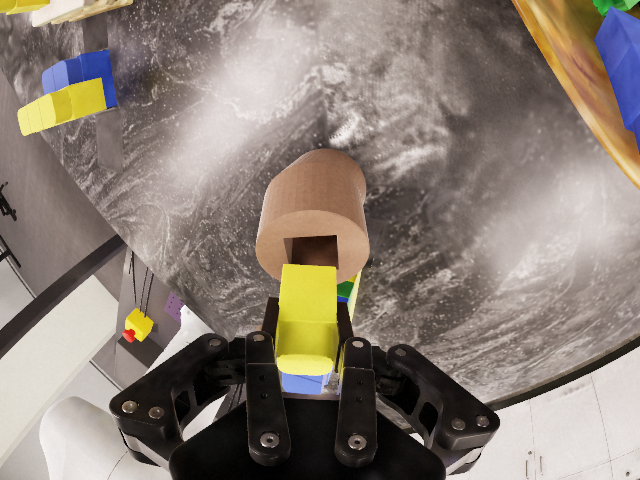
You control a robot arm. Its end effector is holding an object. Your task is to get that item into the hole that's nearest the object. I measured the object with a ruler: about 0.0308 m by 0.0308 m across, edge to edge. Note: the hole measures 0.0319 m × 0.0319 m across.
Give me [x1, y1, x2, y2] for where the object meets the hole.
[180, 190, 410, 420]
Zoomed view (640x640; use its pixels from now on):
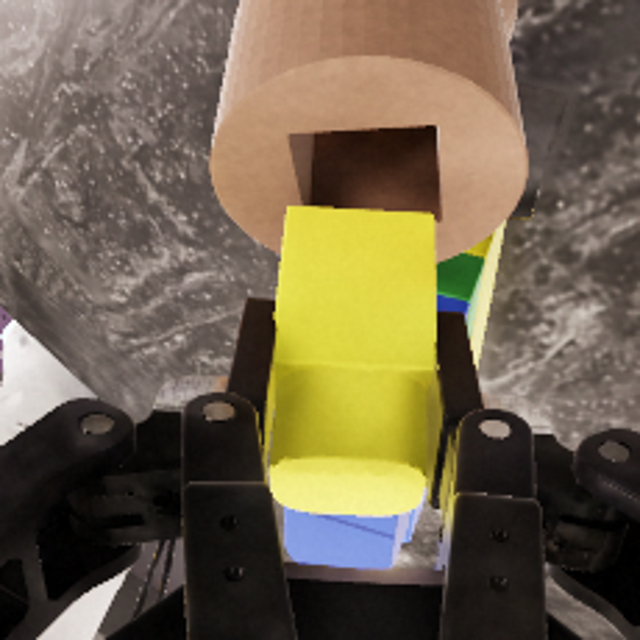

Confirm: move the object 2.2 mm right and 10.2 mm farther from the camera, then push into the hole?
Not yet. That move goes the wrong way. Turn the object 8° counterclockwise, as seen from its back end. Move the object 2.2 mm right and 10.2 mm closer to the camera. Then slide it straight in.

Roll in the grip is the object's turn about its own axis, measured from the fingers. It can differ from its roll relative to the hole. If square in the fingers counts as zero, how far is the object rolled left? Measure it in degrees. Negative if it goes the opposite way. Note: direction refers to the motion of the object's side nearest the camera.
2

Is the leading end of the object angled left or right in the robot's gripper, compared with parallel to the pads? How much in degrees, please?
0°

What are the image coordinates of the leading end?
(358, 253)

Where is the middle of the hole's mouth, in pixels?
(368, 180)

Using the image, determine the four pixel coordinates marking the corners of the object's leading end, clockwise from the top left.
(286, 204), (434, 212), (421, 295), (289, 288)

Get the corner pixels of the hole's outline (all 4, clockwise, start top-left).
(286, 133), (438, 124), (443, 222), (307, 229)

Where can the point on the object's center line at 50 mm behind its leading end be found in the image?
(348, 462)

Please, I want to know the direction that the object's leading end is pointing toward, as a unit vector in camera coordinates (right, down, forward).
[0.02, -0.72, 0.70]

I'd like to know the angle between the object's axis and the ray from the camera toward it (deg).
53°

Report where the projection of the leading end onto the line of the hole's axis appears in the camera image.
(368, 224)

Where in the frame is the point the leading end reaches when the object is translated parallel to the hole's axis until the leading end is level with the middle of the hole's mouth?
(358, 210)

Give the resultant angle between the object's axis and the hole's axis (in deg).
2°

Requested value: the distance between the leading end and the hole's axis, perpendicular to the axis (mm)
10.5 mm
